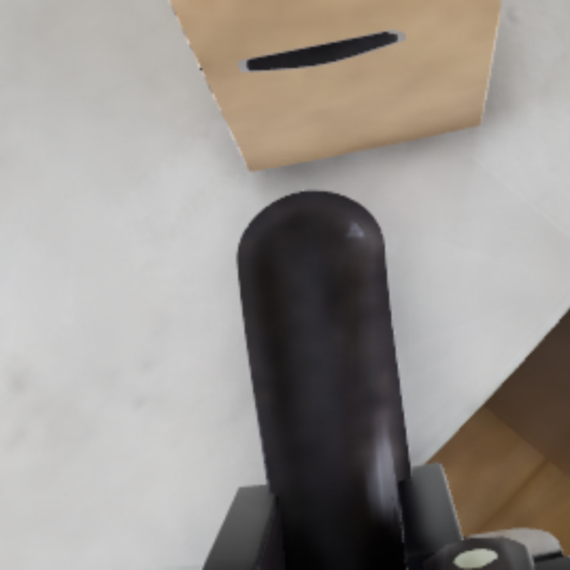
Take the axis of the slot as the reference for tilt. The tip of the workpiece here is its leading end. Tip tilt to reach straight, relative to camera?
4° toward the camera.
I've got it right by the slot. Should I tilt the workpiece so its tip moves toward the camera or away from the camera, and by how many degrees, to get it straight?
Tip toward the camera, 4°
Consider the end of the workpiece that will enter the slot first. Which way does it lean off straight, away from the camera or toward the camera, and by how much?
Away from the camera, 4°
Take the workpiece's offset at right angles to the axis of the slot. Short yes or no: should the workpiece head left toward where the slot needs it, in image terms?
No
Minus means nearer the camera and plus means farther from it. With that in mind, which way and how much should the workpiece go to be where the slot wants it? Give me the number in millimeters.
-15 mm
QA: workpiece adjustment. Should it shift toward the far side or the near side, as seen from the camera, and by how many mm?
Near side, 15 mm
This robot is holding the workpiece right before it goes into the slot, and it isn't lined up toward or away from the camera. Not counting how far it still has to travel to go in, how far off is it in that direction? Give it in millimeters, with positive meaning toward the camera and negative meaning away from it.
-15 mm
